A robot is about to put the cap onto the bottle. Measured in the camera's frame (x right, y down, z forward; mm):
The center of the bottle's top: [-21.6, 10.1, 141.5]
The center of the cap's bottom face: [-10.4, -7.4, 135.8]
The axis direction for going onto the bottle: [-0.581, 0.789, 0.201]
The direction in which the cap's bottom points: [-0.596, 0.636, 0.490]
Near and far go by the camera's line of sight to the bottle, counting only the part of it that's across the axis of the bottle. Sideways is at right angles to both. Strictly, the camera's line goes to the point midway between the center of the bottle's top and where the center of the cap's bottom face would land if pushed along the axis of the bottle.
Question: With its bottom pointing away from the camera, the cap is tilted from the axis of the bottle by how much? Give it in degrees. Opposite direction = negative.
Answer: 18
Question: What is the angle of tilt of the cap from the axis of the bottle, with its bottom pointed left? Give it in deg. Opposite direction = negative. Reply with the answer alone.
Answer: 4
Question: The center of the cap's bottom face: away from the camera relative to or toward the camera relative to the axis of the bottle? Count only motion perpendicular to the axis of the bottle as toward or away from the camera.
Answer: Toward
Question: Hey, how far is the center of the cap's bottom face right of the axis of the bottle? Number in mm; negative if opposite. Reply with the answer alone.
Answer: -1.5
